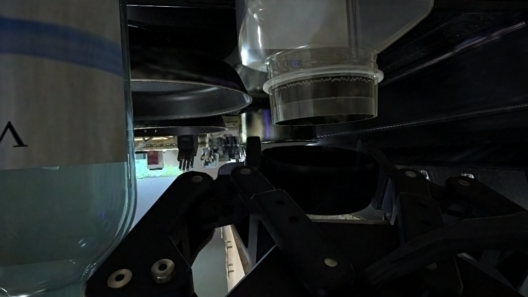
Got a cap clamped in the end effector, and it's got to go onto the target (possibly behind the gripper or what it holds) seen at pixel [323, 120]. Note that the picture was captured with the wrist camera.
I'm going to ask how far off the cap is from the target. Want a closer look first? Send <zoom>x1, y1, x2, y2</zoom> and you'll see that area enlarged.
<zoom>180, 10, 400, 230</zoom>
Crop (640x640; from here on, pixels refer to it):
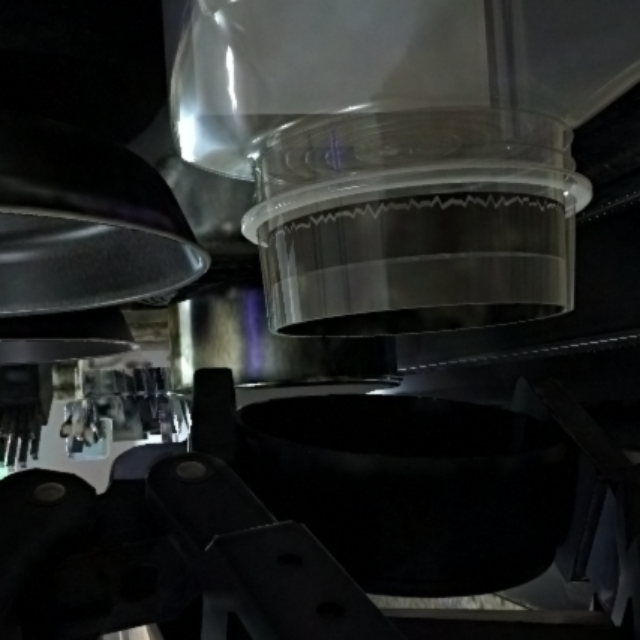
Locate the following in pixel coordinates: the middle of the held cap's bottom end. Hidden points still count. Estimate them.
(394, 420)
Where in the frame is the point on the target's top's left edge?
(270, 333)
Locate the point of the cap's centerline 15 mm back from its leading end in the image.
(388, 507)
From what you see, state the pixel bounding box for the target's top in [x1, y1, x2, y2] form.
[269, 301, 573, 337]
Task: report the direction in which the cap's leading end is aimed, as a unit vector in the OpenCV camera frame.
[0.03, -0.98, -0.18]
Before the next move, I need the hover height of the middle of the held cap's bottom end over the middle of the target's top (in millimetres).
16.0 mm
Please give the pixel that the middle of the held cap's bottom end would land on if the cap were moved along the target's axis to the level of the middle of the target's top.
(388, 325)
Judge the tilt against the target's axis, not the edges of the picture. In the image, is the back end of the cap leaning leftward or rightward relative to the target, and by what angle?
Leftward, 7.0°
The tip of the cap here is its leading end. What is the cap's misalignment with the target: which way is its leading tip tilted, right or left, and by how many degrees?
Right, 7.0 degrees
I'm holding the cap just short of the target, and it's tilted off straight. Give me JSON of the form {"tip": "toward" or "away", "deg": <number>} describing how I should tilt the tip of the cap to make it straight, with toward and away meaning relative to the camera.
{"tip": "away", "deg": 9.7}
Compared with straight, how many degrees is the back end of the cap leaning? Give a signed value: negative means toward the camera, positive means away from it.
+9.7°
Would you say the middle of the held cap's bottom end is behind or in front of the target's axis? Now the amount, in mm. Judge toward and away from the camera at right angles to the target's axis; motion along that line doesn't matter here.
Can't tell exactly from this view: somewhere between 8.0 mm in front and 4.0 mm behind. I'd look again from closer, or from another side.
